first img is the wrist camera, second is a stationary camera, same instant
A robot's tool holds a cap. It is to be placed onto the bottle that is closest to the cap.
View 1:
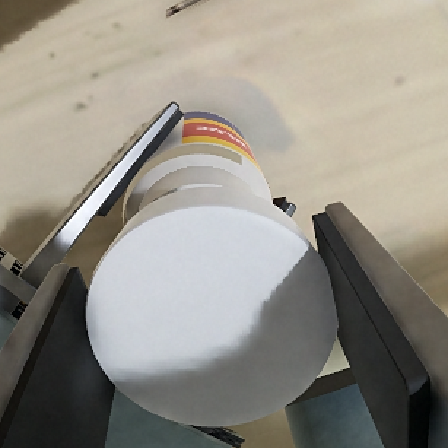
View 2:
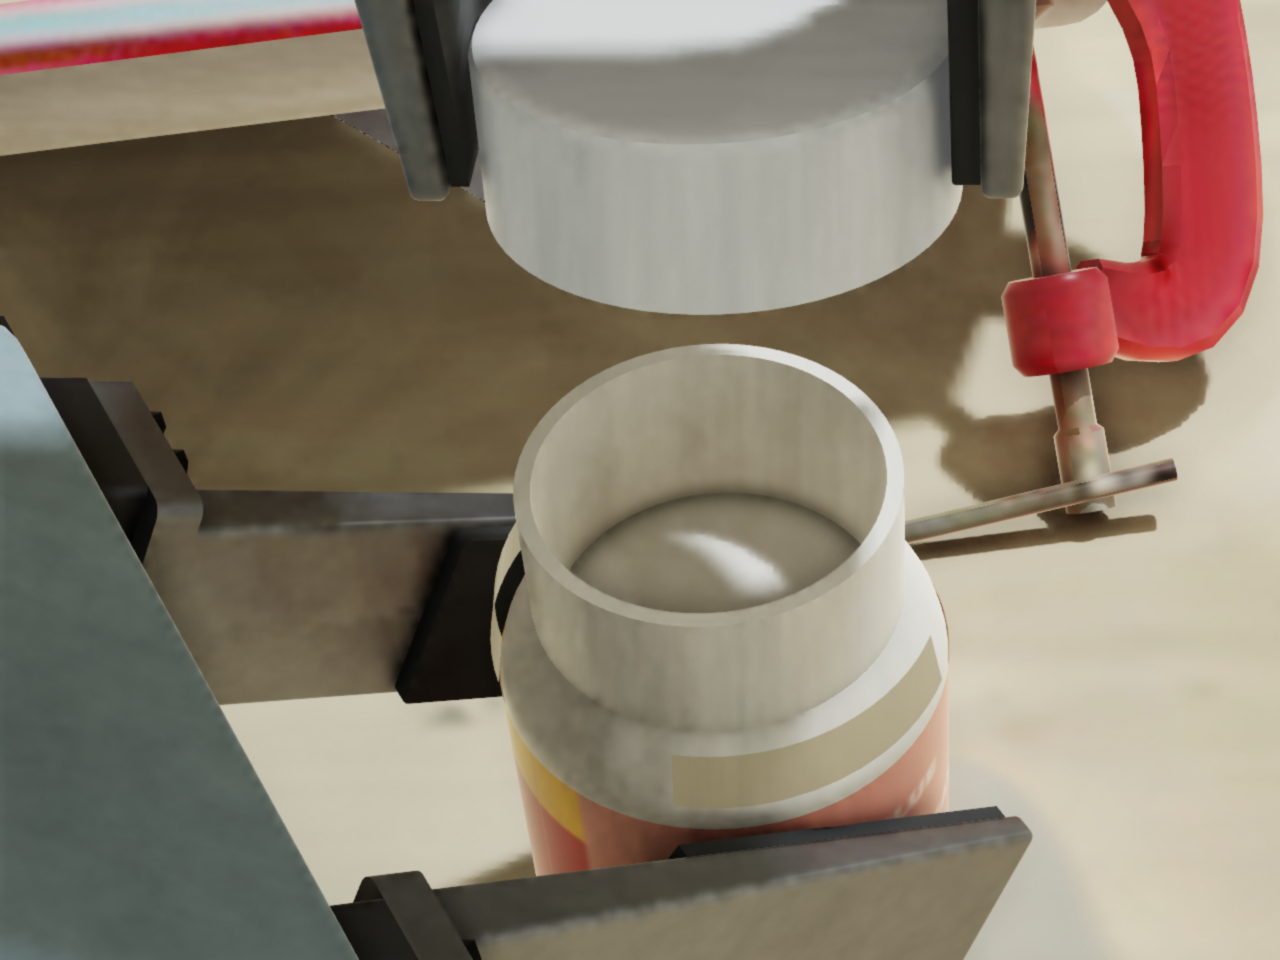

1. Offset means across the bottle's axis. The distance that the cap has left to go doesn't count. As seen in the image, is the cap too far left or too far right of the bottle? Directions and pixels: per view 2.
Too far right
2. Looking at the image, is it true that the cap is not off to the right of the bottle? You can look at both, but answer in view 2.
No
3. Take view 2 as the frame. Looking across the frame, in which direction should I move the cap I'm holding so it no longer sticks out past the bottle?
To the left.
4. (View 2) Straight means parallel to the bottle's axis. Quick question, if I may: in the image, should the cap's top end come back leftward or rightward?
It should come back 2° leftward.
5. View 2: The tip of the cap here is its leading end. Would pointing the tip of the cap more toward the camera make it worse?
Yes
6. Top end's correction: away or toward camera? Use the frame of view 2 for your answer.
toward
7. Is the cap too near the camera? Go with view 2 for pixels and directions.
No
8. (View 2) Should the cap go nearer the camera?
Yes
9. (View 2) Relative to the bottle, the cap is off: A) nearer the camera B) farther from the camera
B
